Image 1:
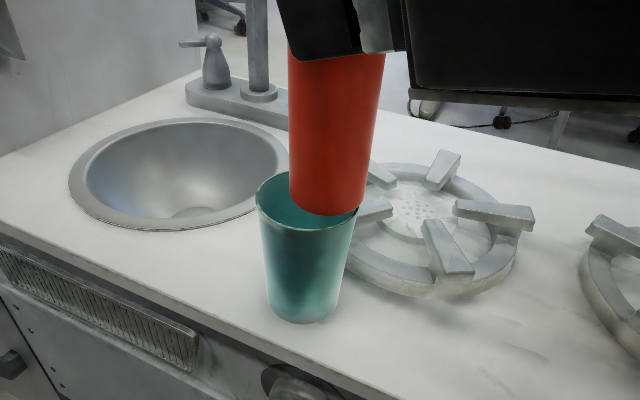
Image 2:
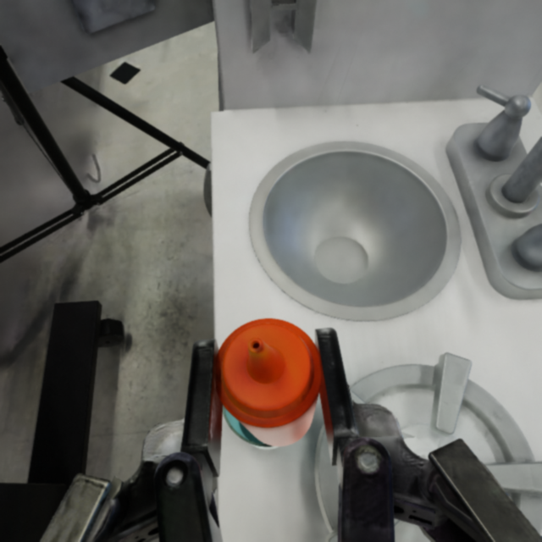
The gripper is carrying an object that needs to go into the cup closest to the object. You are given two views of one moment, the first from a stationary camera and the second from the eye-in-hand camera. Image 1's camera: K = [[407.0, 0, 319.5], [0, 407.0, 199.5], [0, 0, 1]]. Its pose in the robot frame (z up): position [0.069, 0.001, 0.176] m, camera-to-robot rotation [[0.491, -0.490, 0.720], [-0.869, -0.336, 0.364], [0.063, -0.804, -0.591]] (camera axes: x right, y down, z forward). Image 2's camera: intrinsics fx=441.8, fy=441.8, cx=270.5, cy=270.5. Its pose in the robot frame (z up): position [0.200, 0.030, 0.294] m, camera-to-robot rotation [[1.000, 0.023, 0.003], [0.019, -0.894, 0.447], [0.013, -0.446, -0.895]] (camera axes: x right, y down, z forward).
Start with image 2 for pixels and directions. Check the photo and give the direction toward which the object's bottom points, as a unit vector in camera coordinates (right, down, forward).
[0.06, 0.43, 0.90]

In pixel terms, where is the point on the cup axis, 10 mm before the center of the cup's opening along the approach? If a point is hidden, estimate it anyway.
[267, 392]

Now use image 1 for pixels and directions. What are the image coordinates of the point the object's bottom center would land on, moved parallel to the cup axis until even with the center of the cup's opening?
[326, 195]

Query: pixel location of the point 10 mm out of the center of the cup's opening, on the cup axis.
[309, 178]

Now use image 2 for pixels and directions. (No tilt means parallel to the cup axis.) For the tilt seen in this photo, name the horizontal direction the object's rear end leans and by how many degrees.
Left, 4.1°

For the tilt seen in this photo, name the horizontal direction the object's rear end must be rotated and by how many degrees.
Right, 4.1°

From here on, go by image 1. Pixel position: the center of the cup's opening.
[307, 196]

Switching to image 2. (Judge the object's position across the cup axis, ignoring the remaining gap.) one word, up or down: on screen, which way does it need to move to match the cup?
up

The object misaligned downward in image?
Yes

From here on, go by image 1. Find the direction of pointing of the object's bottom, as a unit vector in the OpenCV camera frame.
[-0.04, 0.76, 0.65]

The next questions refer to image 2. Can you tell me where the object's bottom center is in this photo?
[278, 409]

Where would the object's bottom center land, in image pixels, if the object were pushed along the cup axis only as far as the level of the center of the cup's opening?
[278, 410]

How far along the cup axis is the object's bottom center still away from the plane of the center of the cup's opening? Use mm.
2 mm

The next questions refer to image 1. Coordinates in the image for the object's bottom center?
[326, 191]

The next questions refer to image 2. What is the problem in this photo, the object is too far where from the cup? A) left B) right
B

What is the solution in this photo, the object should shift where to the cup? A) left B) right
A

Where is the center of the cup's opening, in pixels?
[267, 396]

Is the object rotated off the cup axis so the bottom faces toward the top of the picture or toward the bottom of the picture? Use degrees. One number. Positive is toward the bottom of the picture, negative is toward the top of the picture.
-0.9

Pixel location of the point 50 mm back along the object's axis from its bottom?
[273, 390]
